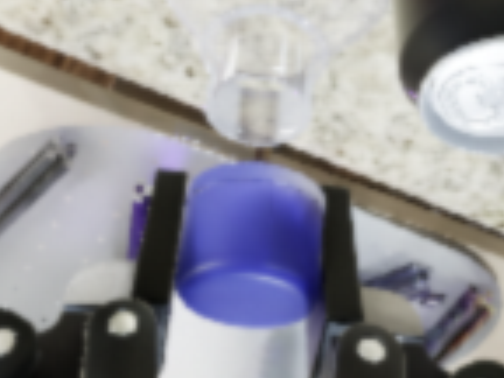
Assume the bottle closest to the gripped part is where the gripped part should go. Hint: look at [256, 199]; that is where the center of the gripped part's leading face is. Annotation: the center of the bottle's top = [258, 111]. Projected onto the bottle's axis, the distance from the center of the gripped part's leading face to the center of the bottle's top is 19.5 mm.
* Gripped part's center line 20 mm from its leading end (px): [248, 287]
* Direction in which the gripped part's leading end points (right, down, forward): [0.08, -0.72, 0.69]
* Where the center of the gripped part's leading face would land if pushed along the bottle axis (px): [262, 131]
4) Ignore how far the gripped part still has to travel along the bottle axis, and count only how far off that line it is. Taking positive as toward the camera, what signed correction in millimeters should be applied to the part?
+7.1 mm
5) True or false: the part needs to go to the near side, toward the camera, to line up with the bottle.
True
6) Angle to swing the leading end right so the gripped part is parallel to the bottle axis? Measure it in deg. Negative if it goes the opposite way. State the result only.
-0.2
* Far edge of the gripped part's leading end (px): [252, 232]
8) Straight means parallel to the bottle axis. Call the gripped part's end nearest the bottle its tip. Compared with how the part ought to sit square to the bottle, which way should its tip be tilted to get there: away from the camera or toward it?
Away from the camera
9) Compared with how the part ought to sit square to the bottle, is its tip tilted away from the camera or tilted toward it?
Toward it
